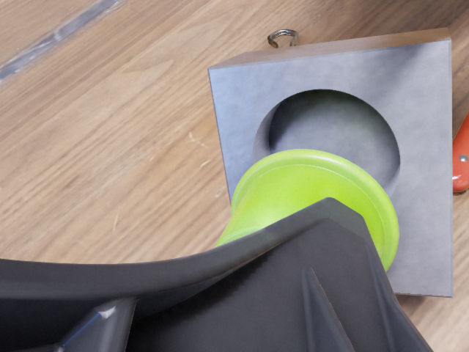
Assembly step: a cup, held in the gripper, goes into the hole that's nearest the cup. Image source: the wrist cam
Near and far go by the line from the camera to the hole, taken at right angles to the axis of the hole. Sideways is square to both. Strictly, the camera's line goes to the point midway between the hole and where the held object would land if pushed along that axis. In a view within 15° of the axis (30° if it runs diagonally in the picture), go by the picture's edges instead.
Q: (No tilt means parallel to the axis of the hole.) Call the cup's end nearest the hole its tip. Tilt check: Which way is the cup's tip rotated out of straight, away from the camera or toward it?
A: The tip is rotated 7° toward the camera.

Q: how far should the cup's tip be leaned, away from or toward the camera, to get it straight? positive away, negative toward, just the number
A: +7°

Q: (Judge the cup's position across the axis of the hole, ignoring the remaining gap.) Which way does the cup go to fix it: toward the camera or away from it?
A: Toward the camera, 6.2 mm.

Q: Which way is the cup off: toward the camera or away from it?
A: Away from the camera, 6.2 mm.

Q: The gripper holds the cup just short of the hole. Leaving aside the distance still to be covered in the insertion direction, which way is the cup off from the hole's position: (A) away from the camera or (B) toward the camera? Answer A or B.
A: A

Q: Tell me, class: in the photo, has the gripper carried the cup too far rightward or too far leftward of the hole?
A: It has carried it too far rightward.

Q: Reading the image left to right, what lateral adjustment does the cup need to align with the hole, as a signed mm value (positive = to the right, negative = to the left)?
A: -6.0 mm
